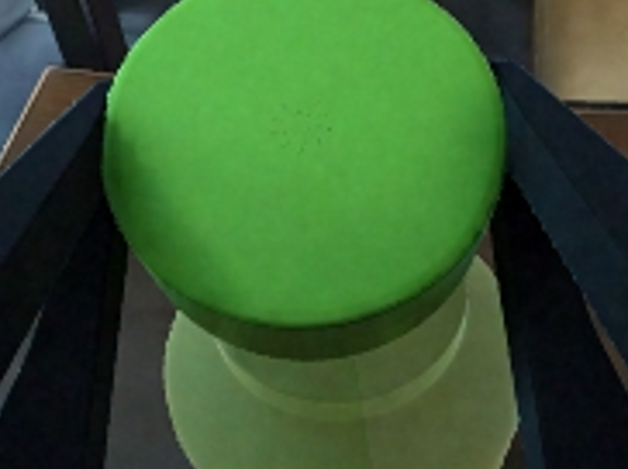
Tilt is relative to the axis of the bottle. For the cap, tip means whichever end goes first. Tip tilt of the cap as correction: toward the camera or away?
As correction, the tip should be tilted 12° toward the camera.
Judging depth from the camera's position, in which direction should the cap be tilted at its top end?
Away from the camera's position
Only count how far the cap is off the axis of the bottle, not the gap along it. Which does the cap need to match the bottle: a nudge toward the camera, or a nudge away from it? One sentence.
It needs a nudge toward the camera.
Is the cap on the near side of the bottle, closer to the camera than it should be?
No
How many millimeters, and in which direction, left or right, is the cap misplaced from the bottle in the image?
2.4 mm, left
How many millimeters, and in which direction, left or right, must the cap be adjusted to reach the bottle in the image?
2.4 mm, right
